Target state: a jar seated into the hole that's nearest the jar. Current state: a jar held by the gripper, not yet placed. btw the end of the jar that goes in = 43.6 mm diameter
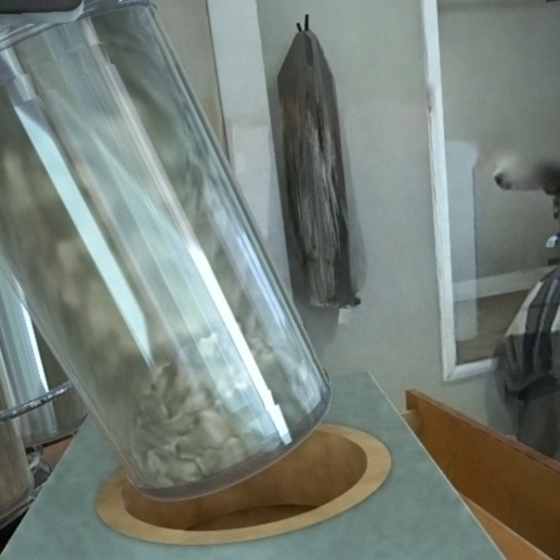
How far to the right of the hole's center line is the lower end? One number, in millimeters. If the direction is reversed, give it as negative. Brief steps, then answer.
Lower end at [237, 439], hole at [245, 471]
Gap along the axis ≈ 7.1 mm
Pushed straight in, it lands at [242, 472]
Its miss has a component of 2.8 px to the left
Scale that way ≈ 5.0 px/mm
Offset = 2.8 / 5.0 = 0.6 mm
Answer: -0.6

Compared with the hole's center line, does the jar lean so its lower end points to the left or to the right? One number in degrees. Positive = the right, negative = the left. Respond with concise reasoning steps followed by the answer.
Lower end at [237, 439]
50 mm back along its center line: [109, 201]
If it were straight, that would be at [195, 176]
The difference has a component of 88.3 px to the left
At about 5.78 px/mm, that's 88.3 / 5.78 = 15.3 mm
Its rear end leans asin(15.3 / 50) = 18° that way, so its lower end points to the right
Answer: 18

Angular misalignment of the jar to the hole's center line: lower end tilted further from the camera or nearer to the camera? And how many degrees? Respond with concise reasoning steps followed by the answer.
If it were straight, the jar would be seen about 71° from end-on
It's seen about 69° from end-on
Its rear end leans 71 - 69 = 2° nearer to the camera, so its lower end points further from the camera
Answer: Further, 2°
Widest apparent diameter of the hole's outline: 249 px
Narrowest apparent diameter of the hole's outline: 95 px
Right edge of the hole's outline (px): [364, 451]
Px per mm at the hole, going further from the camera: 1.9
